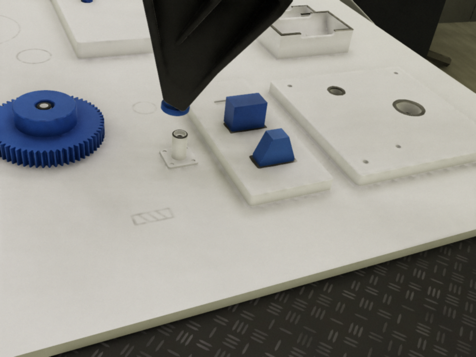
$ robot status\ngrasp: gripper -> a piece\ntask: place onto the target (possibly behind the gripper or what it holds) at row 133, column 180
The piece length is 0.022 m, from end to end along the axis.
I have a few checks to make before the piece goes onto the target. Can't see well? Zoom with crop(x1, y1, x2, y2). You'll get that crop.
crop(130, 70, 230, 170)
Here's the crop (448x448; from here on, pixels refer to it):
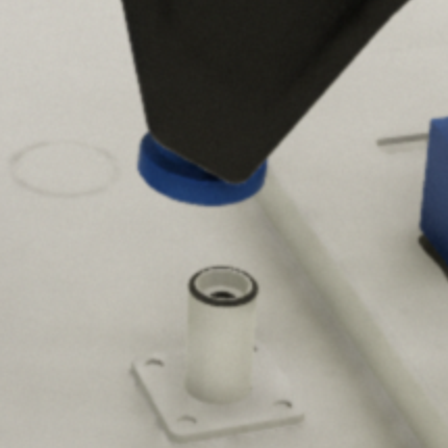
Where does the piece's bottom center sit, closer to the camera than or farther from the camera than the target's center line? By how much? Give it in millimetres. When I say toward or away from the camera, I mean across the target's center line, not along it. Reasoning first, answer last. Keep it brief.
Bottom at [201, 175], target at [223, 283]
Gap along the axis ≈ 18.6 mm
Pushed straight on, it lands at [194, 310]
Its miss has a component of 28.6 px closer to the camera
Scale that way ≈ 4.61 px/mm
Offset = 28.6 / 4.61 = 6.2 mm
Answer: closer, 6.2 mm
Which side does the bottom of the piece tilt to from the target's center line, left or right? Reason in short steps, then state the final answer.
Bottom at [201, 175]
10 mm back along its center line: [209, 97]
If it were straight, that would be at [204, 97]
The difference has a component of 4.6 px right
At about 9.01 px/mm, that's 4.6 / 9.01 = 0.5 mm
Its tail end leans asin(0.5 / 10) = 3° that way, so its bottom points left
Answer: left
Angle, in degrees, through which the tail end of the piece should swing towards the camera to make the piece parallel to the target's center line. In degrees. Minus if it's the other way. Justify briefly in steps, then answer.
If it were straight, the piece would be seen about 59° from end-on
It's seen about 61° from end-on
Its tail end leans 61 - 59 = 2° farther from the camera, so its bottom points closer to the camera
Answer: 2
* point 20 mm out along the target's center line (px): [231, 139]
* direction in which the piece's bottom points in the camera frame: [-0.16, 0.80, 0.58]
